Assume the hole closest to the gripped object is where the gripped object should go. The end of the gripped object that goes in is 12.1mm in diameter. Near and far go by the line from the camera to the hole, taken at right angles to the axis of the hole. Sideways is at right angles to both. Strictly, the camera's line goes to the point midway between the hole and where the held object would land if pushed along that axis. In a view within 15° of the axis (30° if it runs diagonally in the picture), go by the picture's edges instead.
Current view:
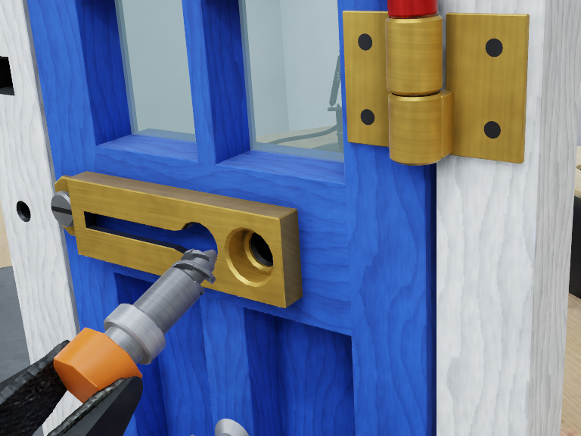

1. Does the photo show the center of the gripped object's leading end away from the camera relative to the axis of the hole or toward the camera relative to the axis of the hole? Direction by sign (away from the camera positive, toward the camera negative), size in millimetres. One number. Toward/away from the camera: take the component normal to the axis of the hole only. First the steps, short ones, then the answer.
Leading end at (214, 251), hole at (249, 256)
Gap along the axis ≈ 18.2 mm
Pushed straight in, it lands at (252, 231)
Its miss has a component of 15.1 px toward the camera
Scale that way ≈ 2.3 px/mm
Offset = 15.1 / 2.3 = 6.6 mm
=> -6.6
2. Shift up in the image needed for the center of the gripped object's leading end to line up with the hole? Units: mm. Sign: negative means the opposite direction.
-6.3
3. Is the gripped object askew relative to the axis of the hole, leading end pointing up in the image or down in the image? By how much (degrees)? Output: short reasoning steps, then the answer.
Leading end at (214, 251)
50 mm back along its center line: (95, 374)
If it were straight, that would be at (84, 320)
The difference has a component of 53.7 px down in the image
At about 3.93 px/mm, that's 53.7 / 3.93 = 13.7 mm
Its back end leans asin(13.7 / 50) = 16° that way, so its leading end points up in the image
=> Up, 16°
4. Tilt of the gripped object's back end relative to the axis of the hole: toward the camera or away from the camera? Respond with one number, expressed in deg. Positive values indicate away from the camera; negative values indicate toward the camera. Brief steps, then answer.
If it were straight, the gripped object would be seen about 47° from end-on
It's seen about 63° from end-on
Its back end leans 63 - 47 = 16° away from the camera, so its leading end points toward the camera
=> +16
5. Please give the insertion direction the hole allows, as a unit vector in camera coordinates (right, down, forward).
[0.58, -0.31, 0.75]
